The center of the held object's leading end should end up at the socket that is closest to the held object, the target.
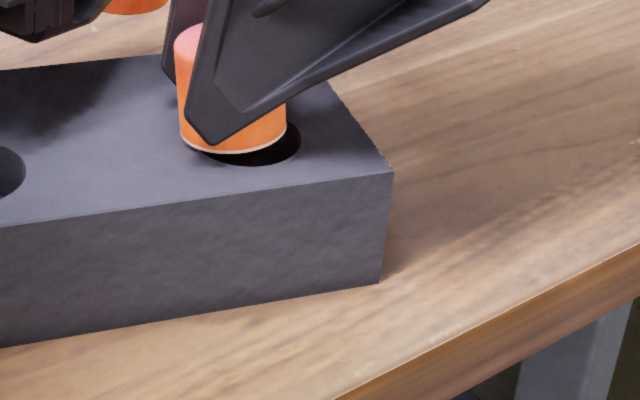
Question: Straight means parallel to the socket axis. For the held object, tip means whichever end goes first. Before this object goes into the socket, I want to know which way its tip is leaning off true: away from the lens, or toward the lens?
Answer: Toward the lens

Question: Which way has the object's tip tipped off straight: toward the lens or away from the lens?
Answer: Toward the lens, by 3°.

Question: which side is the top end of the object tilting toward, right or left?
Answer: left

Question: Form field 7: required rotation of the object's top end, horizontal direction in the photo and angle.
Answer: Right, 6°

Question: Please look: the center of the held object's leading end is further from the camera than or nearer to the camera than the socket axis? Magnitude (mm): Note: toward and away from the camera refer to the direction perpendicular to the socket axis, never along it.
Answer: Further, 0.4 mm

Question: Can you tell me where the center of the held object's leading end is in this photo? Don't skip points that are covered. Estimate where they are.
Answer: (233, 128)

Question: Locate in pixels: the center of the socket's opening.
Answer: (246, 136)

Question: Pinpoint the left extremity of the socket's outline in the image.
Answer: (191, 133)

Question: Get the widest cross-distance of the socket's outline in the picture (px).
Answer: 110 px

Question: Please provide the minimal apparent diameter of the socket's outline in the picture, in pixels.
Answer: 58 px

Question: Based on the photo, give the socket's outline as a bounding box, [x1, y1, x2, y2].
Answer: [191, 108, 301, 166]

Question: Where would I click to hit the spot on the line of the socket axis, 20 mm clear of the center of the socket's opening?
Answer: (251, 68)

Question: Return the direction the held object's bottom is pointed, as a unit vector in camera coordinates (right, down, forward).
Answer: [0.03, 0.85, 0.52]

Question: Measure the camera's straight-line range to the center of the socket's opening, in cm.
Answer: 35.9 cm

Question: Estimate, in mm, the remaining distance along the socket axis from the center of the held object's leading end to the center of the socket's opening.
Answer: 1.9 mm

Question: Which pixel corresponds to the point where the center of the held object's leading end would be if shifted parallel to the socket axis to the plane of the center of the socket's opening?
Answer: (233, 134)
